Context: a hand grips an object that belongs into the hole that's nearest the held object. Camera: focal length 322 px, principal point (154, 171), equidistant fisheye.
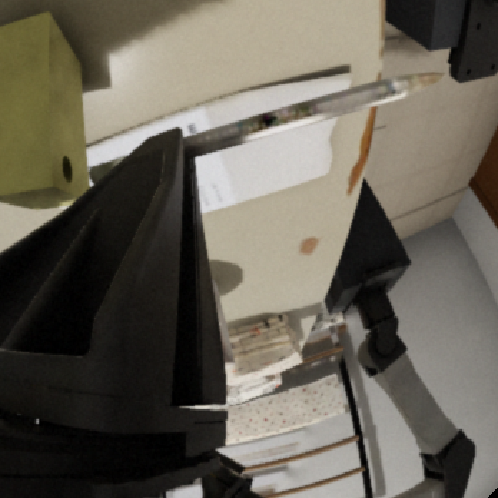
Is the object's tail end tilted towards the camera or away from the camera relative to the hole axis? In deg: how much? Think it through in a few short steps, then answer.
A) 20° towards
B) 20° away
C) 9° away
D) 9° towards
If it were straight, the object would be seen about 76° from end-on
It's seen about 56° from end-on
Its tail end leans 76 - 56 = 20° towards the camera, so its leading end points away from the camera
Answer: A
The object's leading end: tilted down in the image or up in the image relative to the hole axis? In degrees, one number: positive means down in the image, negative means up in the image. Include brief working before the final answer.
Leading end at (95, 175)
50 mm back along its center line: (226, 136)
If it were straight, that would be at (230, 154)
The difference has a component of 18.0 px up in the image
At about 2.99 px/mm, that's 18.0 / 2.99 = 6.0 mm
Its tail end leans asin(6.0 / 50) = 7° that way, so its leading end points down in the image
Answer: 7
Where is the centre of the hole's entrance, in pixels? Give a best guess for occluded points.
(67, 169)
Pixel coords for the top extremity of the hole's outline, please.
(65, 155)
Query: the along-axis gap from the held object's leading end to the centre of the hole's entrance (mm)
9.8 mm
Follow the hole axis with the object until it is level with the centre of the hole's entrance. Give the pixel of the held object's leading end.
(70, 179)
